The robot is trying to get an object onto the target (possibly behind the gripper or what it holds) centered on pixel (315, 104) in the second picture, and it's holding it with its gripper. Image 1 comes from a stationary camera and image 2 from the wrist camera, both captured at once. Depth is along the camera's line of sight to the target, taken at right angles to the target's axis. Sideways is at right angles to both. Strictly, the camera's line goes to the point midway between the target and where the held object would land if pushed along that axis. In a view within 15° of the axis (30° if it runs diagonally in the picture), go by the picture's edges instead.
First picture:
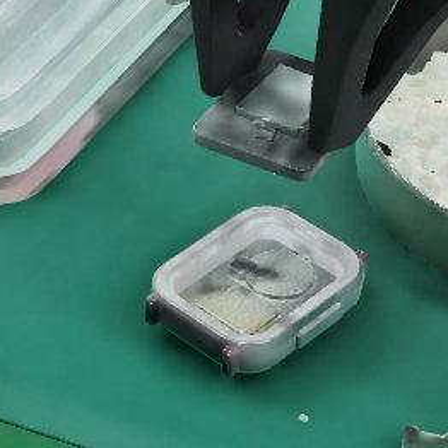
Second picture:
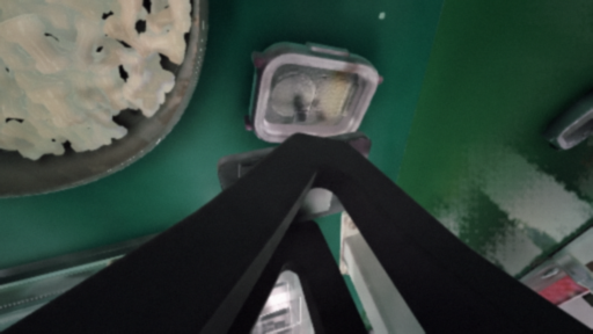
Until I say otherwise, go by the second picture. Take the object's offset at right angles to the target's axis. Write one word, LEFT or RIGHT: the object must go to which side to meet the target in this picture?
RIGHT
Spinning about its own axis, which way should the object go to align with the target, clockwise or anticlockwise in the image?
It should go clockwise.
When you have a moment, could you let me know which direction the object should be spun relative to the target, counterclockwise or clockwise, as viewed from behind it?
Clockwise
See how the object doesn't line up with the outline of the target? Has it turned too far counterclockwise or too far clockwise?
counterclockwise
